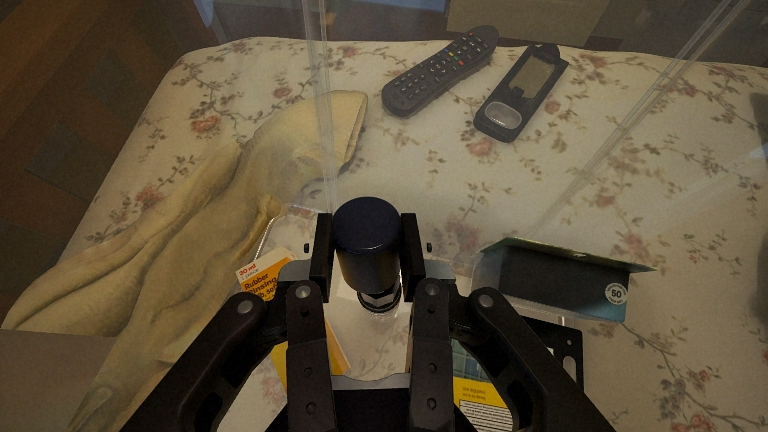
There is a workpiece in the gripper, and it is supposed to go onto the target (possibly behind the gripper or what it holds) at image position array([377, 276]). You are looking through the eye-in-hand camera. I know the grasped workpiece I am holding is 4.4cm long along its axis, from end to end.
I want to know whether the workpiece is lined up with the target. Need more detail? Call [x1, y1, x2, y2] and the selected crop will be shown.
[330, 180, 450, 300]
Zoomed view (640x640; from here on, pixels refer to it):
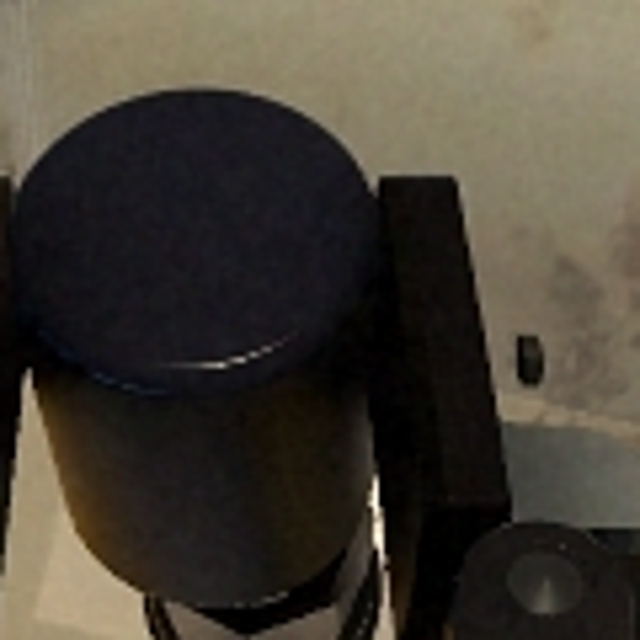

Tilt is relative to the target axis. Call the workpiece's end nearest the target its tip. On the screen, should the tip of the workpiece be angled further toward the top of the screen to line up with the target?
Yes

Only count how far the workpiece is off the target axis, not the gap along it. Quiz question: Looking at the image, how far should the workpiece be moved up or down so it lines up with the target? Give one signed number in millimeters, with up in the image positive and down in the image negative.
-1.9 mm

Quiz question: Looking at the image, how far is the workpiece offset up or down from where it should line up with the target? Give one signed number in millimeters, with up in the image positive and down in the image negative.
+1.9 mm

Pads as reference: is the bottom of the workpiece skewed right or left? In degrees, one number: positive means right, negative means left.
5
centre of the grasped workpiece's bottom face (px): (218, 459)
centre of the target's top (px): (254, 513)
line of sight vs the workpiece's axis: 29°
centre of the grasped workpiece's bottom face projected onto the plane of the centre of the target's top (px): (226, 498)
